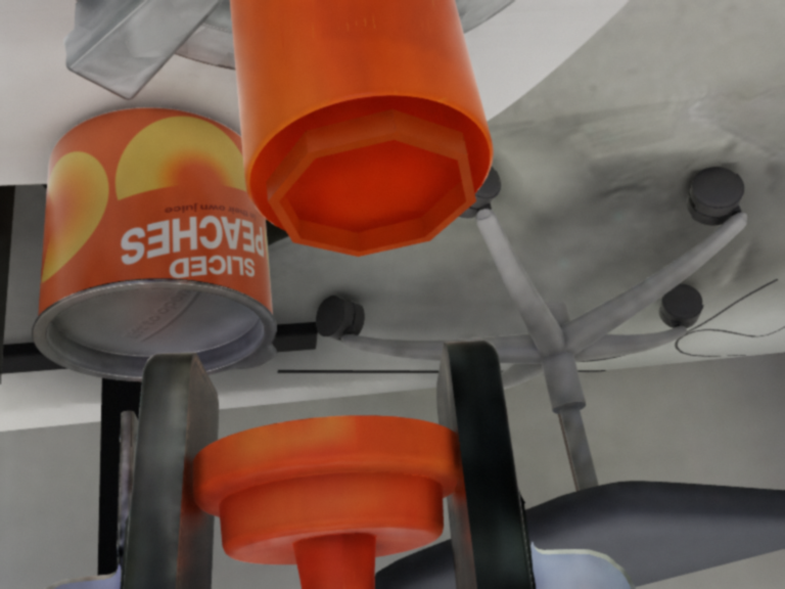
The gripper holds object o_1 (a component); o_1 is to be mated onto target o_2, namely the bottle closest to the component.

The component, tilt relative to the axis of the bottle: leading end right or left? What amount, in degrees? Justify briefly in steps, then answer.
Leading end at (329, 453)
10 mm back along its center line: (332, 530)
If it were straight, that would be at (337, 529)
The difference has a component of 4.7 px left
At about 7.86 px/mm, that's 4.7 / 7.86 = 0.6 mm
Its tail end leans asin(0.6 / 10) = 3° that way, so its leading end points right
Answer: 3° right
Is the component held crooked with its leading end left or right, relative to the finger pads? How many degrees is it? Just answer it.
1° left
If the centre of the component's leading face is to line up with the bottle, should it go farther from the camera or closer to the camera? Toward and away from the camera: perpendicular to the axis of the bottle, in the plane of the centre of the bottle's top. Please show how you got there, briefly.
Leading end at (329, 453), bottle at (375, 201)
Gap along the axis ≈ 31.7 mm
Pushed straight on, it lands at (308, 249)
Its miss has a component of 39.9 px farther from the camera
Scale that way ≈ 3.71 px/mm
Offset = 39.9 / 3.71 = 10.8 mm
Answer: Closer
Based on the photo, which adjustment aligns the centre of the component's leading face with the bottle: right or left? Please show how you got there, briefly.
Leading end at (329, 453), bottle at (375, 201)
Gap along the axis ≈ 31.7 mm
Pushed straight on, it lands at (308, 249)
Its miss has a component of 72.1 px left
Scale that way ≈ 6.88 px/mm
Offset = 72.1 / 6.88 = 10.5 mm
Answer: Right
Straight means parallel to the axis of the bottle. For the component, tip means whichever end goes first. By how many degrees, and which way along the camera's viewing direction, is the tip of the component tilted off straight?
3° toward the camera
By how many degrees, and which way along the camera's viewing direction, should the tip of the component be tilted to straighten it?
3° away from the camera
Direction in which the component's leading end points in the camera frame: [-0.08, -0.90, 0.42]
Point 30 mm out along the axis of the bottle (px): (405, 402)
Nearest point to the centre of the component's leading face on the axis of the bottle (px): (407, 416)
